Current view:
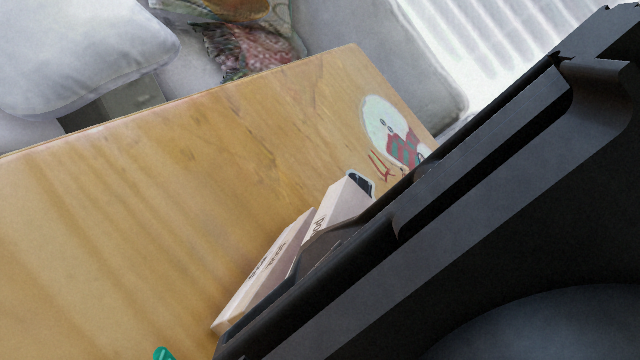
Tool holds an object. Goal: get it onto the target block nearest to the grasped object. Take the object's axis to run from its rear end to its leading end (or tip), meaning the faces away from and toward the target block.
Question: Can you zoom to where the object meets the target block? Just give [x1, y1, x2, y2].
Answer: [130, 80, 410, 360]
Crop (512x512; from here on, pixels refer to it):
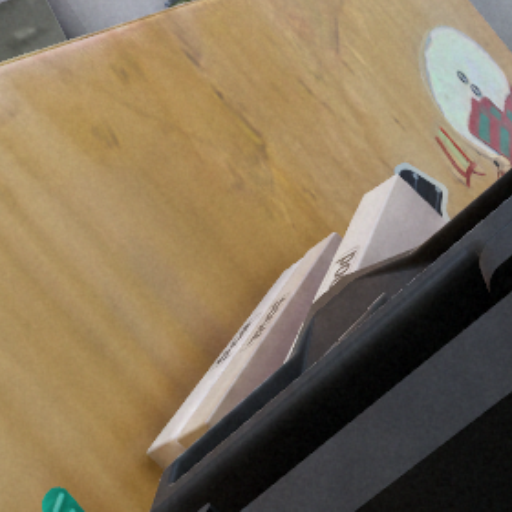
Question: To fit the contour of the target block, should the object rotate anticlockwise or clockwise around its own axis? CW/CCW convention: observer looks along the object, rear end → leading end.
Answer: clockwise
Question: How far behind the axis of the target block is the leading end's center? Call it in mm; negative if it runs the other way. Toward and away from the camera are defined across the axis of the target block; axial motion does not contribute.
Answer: -0.2
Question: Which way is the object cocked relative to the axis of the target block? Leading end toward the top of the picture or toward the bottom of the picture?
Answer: up
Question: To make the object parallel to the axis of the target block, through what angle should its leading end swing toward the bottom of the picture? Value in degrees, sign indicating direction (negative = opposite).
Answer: 4
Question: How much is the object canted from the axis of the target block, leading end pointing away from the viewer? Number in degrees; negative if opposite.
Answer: 1
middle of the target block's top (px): (313, 342)
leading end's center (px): (352, 321)
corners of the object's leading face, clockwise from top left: (362, 194), (421, 250), (338, 488), (254, 421)
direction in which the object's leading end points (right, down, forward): [-0.64, 0.44, 0.63]
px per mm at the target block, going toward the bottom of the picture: 3.9
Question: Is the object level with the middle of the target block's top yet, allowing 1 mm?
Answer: no
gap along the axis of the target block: 16.2 mm
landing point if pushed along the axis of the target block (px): (313, 344)
